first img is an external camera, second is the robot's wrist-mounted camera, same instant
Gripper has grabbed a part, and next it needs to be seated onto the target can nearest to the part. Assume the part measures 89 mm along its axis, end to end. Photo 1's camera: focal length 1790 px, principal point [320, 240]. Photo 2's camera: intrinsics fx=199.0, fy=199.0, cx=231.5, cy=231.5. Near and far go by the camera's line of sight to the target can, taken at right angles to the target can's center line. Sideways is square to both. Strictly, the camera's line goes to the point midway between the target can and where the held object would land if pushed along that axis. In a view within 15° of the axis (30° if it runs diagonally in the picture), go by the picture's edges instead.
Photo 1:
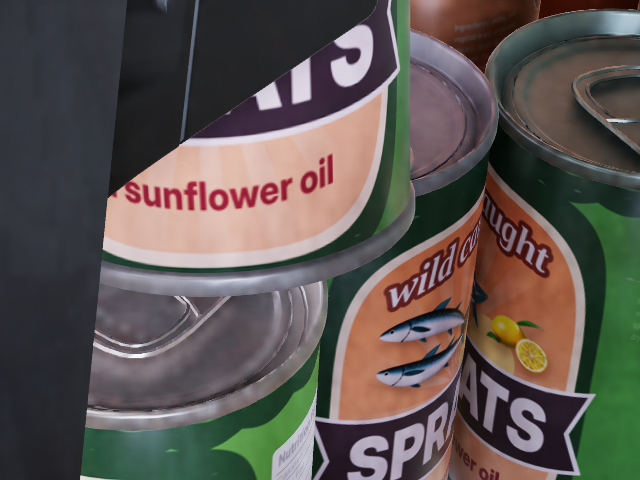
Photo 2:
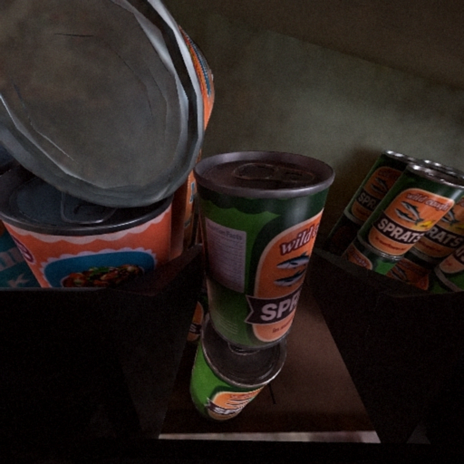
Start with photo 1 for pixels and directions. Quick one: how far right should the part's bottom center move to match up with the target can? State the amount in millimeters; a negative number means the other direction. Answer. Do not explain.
-12

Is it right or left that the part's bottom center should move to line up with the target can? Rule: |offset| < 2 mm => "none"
Left

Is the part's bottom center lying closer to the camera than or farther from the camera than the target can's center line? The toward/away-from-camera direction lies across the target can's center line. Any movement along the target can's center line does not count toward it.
Farther

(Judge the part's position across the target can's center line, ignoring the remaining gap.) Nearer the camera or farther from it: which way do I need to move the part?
Nearer the camera.

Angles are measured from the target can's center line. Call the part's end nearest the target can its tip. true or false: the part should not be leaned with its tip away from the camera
false

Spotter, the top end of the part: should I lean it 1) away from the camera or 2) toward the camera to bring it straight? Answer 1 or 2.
2
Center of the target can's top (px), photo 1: [136, 285]
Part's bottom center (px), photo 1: [222, 212]
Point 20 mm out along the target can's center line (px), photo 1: [135, 167]
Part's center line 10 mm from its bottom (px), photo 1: [219, 145]
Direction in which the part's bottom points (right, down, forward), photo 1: [0.02, 0.91, 0.42]
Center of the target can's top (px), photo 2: [244, 333]
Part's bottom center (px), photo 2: [250, 306]
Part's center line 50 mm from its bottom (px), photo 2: [255, 244]
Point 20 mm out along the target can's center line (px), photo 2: [253, 316]
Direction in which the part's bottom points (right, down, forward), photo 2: [0.00, 0.83, 0.55]
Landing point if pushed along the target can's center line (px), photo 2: [247, 314]
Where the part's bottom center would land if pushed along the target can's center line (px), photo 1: [221, 262]
